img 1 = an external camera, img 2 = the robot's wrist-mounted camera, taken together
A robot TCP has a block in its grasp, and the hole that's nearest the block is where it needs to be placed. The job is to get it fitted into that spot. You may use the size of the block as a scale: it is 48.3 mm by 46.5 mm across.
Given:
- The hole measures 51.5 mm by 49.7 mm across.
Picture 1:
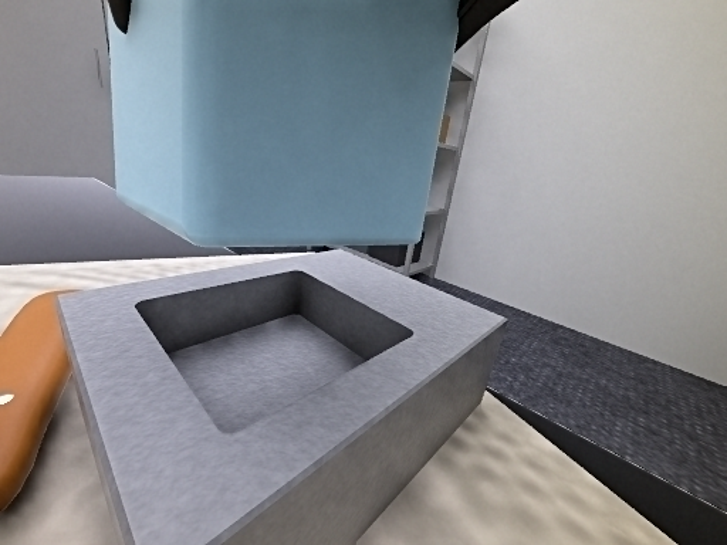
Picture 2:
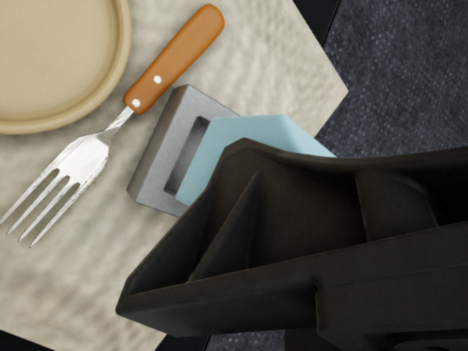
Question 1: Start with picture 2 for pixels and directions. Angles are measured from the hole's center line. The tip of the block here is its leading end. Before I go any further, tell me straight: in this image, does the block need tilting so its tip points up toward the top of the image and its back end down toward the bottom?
Yes
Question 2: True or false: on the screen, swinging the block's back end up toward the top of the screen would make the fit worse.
True
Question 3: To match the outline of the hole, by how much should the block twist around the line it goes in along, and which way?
Anticlockwise, 2°.
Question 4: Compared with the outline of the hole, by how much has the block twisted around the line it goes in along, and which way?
Clockwise, 2°.
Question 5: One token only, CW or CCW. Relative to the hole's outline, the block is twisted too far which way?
CW
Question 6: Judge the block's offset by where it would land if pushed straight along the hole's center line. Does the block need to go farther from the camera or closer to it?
Farther from the camera, by 3 mm.
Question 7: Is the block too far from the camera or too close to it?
Too close to the camera, by 3 mm.
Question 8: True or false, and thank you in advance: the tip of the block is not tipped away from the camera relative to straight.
True
